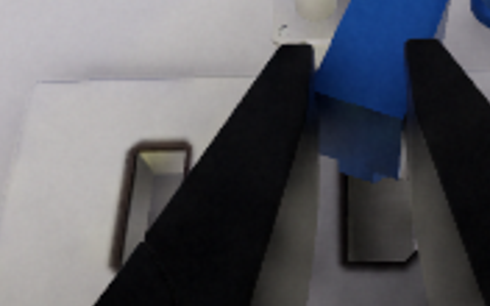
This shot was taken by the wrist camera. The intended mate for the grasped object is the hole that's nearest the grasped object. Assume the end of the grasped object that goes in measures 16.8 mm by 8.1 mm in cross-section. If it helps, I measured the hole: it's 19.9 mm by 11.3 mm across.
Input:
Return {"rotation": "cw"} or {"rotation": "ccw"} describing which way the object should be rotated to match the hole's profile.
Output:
{"rotation": "ccw"}
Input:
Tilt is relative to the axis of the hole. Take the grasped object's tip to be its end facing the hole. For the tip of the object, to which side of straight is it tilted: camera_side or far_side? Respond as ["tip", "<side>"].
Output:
["tip", "camera_side"]
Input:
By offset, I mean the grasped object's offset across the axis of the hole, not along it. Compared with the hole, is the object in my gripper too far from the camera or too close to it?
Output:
It's too far from the camera.
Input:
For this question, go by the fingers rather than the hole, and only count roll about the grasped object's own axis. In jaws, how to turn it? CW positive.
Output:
-21.7°
